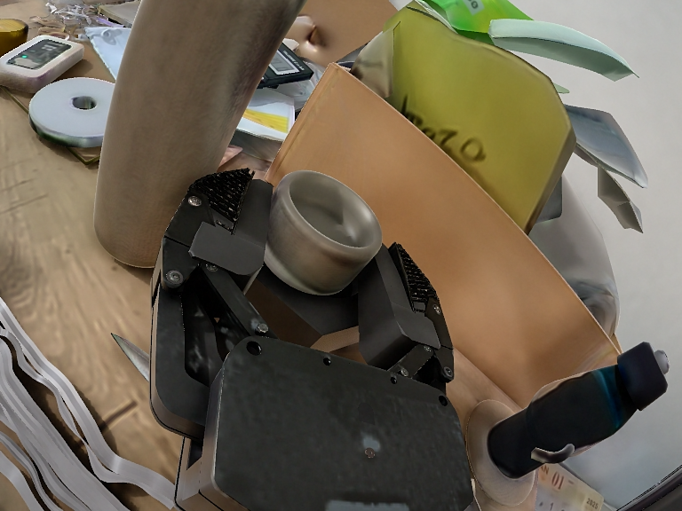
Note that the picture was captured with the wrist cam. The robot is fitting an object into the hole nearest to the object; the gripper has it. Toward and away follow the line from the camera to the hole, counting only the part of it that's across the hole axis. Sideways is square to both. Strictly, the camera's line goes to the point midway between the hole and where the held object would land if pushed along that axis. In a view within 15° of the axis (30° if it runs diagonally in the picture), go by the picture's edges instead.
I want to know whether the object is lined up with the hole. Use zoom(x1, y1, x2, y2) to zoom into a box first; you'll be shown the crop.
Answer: zoom(190, 160, 410, 380)
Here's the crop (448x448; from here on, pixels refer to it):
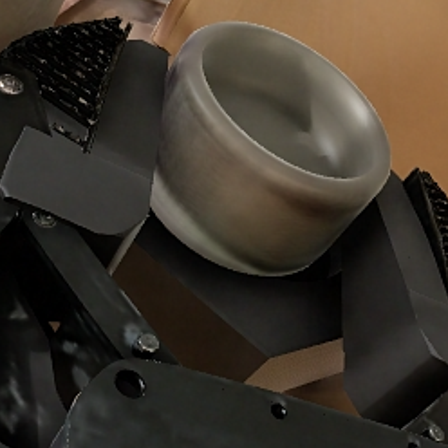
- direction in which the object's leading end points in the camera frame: [-0.52, 0.63, 0.57]
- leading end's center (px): (229, 190)
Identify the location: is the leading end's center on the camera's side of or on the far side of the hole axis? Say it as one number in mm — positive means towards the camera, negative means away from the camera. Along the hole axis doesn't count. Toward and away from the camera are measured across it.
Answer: 11.3
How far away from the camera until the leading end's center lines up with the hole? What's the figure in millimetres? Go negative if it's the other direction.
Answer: 11.3
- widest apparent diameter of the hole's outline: 214 px
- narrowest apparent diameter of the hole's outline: 130 px
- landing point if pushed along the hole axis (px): (228, 191)
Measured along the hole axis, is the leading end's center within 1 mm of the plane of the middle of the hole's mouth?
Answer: yes
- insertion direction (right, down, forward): [-0.53, 0.62, 0.58]
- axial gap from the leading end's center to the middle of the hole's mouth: 0.8 mm
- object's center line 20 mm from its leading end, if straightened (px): (265, 142)
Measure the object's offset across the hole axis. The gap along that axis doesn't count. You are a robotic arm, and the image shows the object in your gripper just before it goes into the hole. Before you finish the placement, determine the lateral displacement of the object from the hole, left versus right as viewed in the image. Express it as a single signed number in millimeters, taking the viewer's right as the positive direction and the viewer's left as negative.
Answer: -8.8 mm
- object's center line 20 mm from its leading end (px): (264, 141)
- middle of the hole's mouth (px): (267, 191)
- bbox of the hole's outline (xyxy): [169, 113, 355, 282]
